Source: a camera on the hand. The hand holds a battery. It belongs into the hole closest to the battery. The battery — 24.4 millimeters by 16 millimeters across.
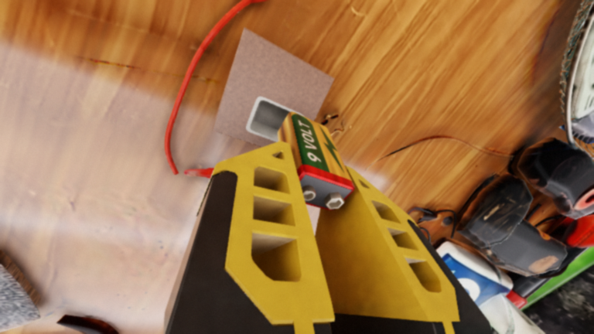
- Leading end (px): (302, 131)
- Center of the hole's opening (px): (276, 123)
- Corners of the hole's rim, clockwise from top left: (260, 98), (302, 116), (289, 144), (248, 129)
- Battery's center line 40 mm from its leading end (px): (317, 183)
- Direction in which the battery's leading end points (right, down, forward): [-0.13, -0.65, 0.75]
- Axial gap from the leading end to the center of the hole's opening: 24 mm
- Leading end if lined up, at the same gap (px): (283, 135)
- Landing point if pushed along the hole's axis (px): (292, 119)
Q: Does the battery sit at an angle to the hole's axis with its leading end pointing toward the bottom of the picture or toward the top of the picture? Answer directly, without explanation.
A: Up
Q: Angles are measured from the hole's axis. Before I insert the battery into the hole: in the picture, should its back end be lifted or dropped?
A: Lifted
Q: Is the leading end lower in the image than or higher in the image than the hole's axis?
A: Higher
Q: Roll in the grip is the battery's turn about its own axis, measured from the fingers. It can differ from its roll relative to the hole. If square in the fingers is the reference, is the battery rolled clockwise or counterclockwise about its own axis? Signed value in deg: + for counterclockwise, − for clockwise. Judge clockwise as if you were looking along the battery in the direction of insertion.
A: -1.6
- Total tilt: 15.1 degrees
